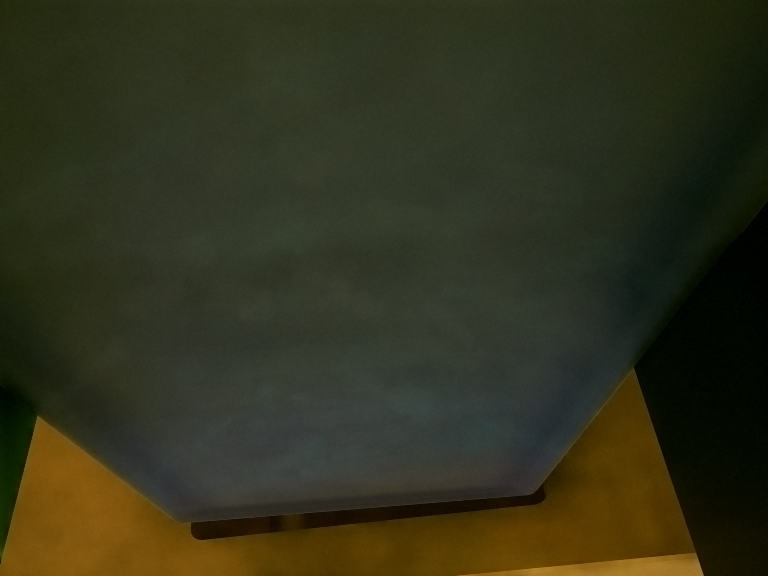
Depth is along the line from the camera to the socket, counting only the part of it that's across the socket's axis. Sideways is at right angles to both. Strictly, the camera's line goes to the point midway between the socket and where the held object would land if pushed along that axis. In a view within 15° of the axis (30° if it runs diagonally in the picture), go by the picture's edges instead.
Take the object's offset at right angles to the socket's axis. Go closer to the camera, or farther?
Farther.
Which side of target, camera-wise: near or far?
Near.
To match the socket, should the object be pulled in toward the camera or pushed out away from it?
Pushed out
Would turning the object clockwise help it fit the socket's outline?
Yes.
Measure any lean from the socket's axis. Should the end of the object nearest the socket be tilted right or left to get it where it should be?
right
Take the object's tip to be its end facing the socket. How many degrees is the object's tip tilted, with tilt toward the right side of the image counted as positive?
-5°
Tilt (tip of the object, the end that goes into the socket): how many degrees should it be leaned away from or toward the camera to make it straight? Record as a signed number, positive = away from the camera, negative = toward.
-16°
